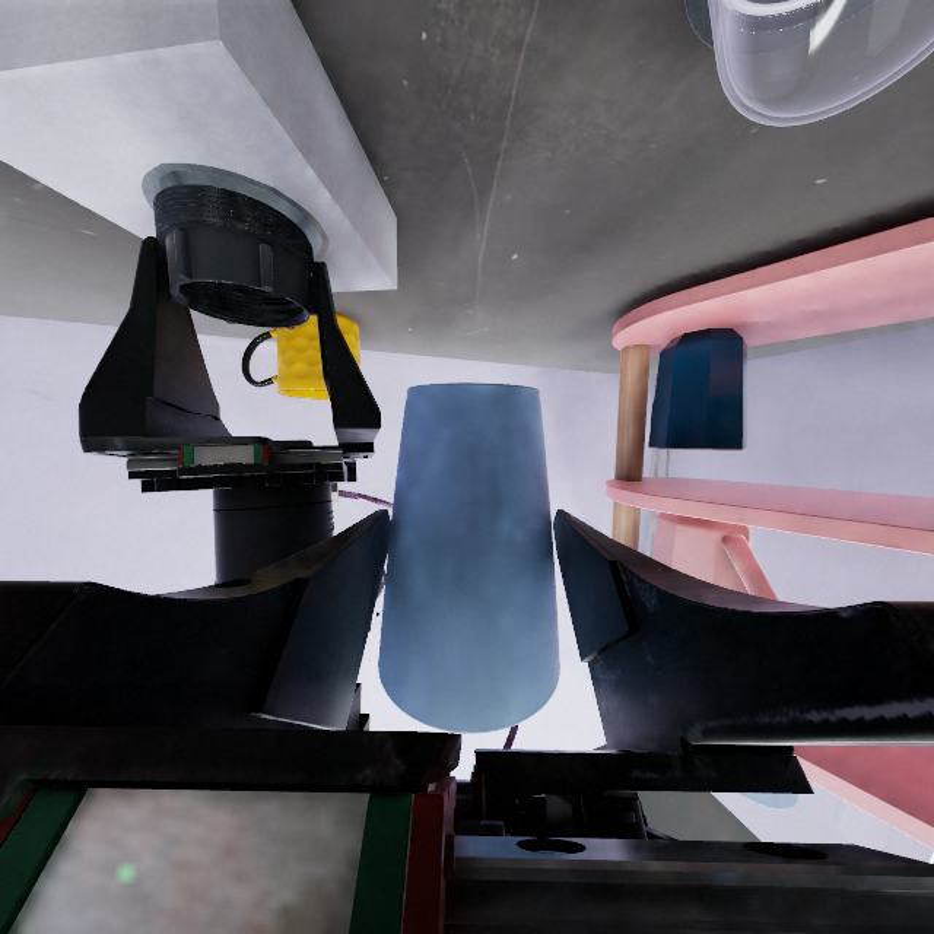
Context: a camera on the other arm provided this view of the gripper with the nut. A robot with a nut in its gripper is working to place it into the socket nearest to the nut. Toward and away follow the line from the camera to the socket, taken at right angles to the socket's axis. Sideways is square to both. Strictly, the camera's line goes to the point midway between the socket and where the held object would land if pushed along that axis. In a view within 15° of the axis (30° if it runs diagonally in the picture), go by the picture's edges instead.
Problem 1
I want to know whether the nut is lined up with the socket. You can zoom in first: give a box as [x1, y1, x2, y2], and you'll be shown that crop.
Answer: [60, 40, 400, 380]
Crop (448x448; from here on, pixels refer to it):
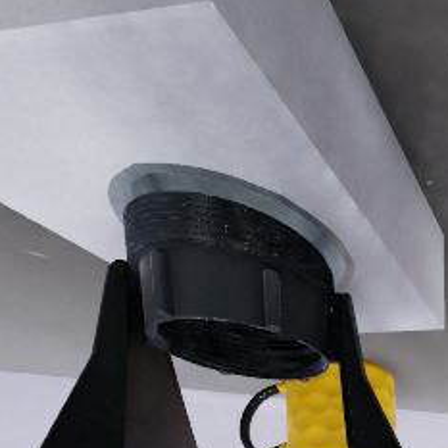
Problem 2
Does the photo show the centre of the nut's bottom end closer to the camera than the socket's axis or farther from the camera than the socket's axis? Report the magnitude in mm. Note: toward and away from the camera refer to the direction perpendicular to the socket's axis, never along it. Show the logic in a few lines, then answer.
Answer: Leading end at (238, 253), socket at (246, 246)
Gap along the axis ≈ 0.7 mm
Pushed straight in, it lands at (238, 251)
Its miss has a component of 8.0 px farther from the camera
Scale that way ≈ 1.63 px/mm
Offset = 8.0 / 1.63 = 4.9 mm
So: Farther, 4.9 mm
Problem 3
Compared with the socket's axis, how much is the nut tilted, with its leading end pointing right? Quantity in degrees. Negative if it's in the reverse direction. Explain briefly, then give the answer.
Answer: Leading end at (238, 253)
30 mm back along its center line: (244, 347)
If it were straight, that would be at (243, 347)
The difference has a component of 1.2 px right
At about 3.63 px/mm, that's 1.2 / 3.63 = 0.3 mm
Its tail end leans asin(0.3 / 30) = 1° that way, so its leading end points left
So: -1
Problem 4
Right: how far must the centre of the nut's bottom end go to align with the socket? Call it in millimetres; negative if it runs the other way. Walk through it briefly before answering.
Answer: Leading end at (238, 253), socket at (246, 246)
Gap along the axis ≈ 0.7 mm
Pushed straight in, it lands at (238, 251)
Its miss has a component of 9.0 px left
Scale that way ≈ 3.83 px/mm
Offset = 9.0 / 3.83 = 2.3 mm
So: 2.3
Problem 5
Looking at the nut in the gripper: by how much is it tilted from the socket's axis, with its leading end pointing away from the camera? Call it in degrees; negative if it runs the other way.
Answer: 1
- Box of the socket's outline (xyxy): [124, 172, 345, 294]
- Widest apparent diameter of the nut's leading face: 218 px
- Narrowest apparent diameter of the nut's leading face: 88 px
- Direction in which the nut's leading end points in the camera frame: [-0.01, -1.00, -0.08]
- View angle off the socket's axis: 63°
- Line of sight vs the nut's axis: 62°
